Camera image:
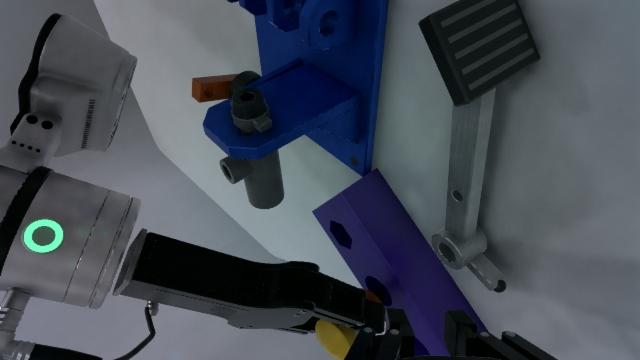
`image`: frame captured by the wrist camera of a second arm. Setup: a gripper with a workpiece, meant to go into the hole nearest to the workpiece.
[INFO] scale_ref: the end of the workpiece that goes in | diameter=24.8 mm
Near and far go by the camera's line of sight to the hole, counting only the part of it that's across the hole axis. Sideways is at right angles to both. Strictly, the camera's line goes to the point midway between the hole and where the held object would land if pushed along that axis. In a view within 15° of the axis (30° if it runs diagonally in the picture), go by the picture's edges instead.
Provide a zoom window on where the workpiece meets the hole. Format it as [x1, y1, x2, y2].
[300, 190, 470, 360]
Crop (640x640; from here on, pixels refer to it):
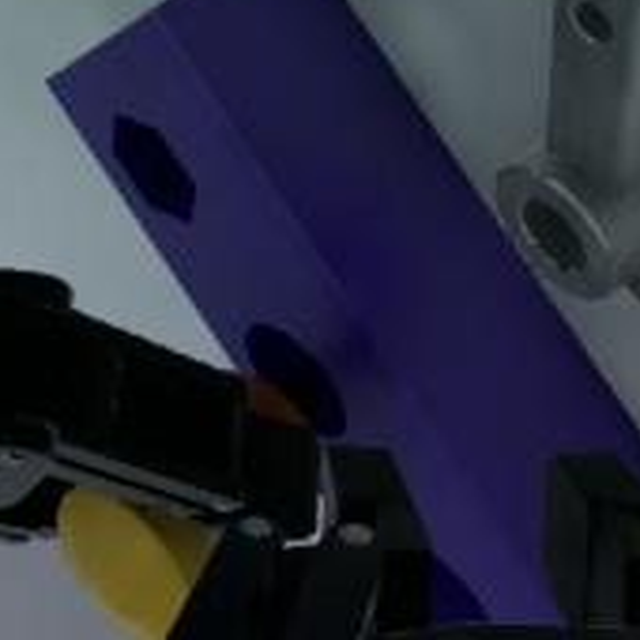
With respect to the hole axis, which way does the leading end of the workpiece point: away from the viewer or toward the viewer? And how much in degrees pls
13 deg away
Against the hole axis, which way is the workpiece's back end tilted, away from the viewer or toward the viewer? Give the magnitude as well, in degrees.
13 deg toward
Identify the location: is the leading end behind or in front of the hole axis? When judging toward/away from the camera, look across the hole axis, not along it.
In front
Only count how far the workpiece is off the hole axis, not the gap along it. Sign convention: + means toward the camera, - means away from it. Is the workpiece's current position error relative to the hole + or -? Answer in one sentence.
The error is +.
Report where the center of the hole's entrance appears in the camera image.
x=294, y=380
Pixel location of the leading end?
x=304, y=391
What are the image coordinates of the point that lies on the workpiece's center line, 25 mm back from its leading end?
x=222, y=471
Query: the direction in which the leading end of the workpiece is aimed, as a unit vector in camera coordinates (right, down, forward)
[0.67, -0.38, 0.64]
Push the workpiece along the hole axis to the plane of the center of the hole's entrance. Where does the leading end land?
x=318, y=378
